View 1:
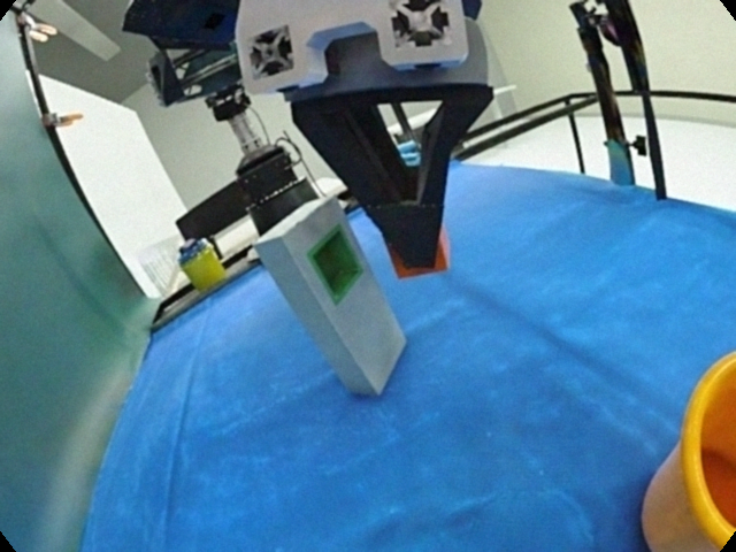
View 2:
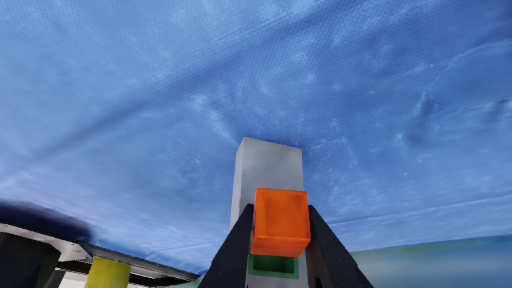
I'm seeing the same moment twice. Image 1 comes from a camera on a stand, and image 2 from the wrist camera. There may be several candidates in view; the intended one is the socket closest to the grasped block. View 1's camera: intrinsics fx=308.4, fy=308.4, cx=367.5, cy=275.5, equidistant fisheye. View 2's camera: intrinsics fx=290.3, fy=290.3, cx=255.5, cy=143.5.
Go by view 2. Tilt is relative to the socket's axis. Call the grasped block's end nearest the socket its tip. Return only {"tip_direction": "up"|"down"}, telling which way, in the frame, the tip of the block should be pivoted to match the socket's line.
{"tip_direction": "up"}
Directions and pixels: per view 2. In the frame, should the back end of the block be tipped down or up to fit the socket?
down
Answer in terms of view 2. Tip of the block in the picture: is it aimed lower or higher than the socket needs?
lower
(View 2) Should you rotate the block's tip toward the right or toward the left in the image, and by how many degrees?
Toward the left, 13°
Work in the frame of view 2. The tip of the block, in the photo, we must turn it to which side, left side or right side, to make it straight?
left
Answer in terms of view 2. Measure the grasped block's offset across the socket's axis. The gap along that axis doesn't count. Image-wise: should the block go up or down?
Down
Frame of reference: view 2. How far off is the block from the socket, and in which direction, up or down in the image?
1 mm up
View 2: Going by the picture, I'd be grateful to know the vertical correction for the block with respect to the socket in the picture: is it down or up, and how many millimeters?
Down, 1 mm
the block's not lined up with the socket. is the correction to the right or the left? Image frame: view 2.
to the right
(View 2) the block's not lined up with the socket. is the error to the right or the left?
to the left
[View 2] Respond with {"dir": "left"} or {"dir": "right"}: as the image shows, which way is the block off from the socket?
{"dir": "left"}
